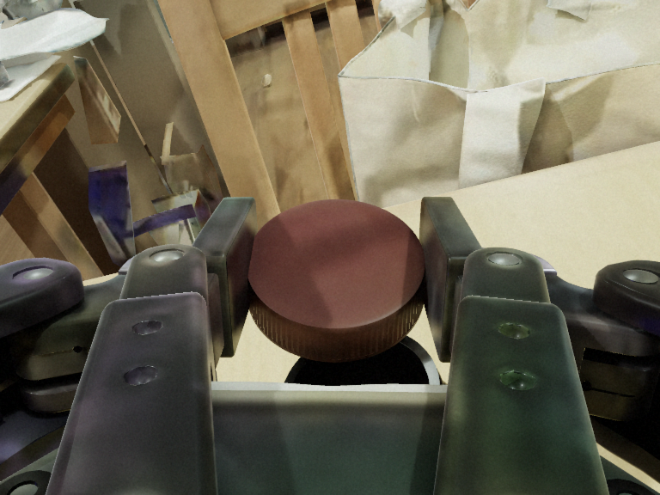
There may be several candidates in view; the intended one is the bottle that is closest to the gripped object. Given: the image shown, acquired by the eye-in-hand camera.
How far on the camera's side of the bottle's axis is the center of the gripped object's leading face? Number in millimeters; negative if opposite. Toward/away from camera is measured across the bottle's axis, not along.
-22.6
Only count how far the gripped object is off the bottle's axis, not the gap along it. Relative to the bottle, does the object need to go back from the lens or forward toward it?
Forward toward the lens, 22.6 mm.
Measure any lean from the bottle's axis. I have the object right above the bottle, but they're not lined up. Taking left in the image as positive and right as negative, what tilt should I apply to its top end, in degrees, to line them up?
11.6°
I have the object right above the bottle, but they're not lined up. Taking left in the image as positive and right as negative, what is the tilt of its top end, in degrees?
-11.6°
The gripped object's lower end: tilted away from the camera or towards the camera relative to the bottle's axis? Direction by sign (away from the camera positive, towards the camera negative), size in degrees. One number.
8.6
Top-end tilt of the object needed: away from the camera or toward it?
The top end needs tilting 8.6° away from the camera.
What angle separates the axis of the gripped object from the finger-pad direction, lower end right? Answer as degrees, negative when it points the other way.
0.1
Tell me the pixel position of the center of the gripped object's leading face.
(335, 287)
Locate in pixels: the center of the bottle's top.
(357, 388)
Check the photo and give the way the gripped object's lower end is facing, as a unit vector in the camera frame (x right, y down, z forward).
[0.01, 0.71, 0.71]
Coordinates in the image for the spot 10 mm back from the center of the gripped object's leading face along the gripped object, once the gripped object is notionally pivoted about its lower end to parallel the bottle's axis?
(325, 256)
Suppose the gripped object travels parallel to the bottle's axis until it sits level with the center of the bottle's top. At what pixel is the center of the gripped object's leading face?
(344, 313)
